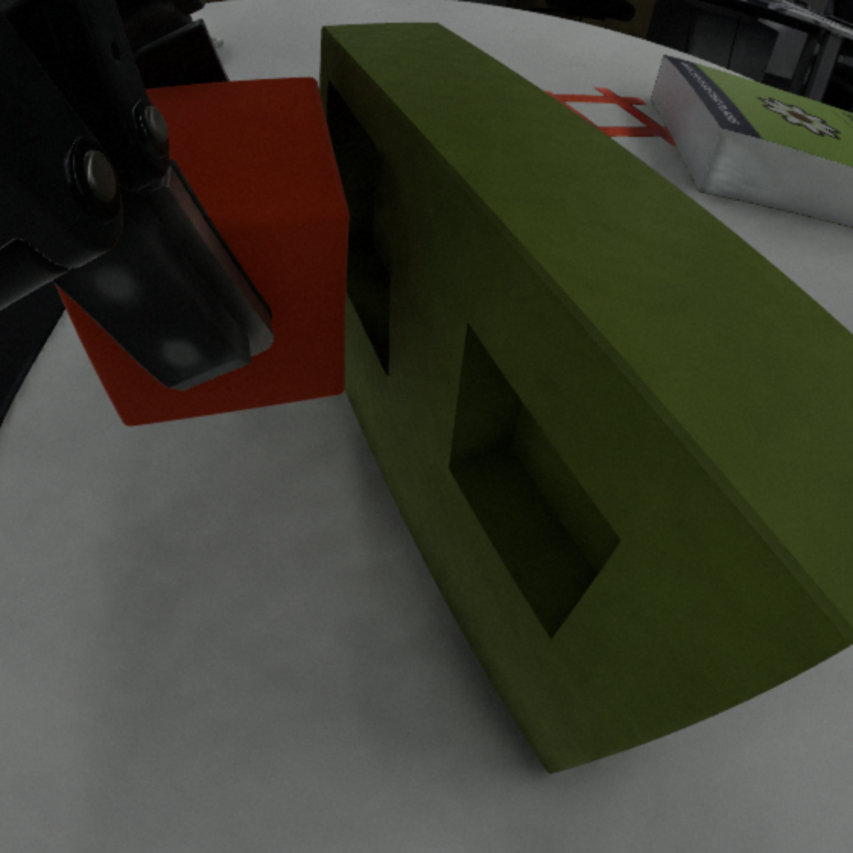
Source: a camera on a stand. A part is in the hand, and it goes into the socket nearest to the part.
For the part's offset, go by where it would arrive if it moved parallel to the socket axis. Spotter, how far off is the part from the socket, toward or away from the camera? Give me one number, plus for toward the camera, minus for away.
+6.2 mm
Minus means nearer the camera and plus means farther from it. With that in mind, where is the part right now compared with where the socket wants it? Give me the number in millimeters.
-6.2 mm
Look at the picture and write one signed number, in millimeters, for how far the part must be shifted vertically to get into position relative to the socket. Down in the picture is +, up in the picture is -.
-1.2 mm
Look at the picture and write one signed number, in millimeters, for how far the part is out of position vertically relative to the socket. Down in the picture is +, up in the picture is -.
+1.2 mm
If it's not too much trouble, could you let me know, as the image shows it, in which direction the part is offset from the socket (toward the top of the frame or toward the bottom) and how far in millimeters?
Toward the bottom of the frame, 1.2 mm
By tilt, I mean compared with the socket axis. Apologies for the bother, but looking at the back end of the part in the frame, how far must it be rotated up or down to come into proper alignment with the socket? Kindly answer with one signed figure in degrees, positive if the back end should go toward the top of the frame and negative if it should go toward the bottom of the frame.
-4.5°
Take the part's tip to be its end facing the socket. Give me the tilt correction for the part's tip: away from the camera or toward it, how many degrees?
Away from the camera, 4.0°
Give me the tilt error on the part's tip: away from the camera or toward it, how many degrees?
Toward the camera, 4.0°
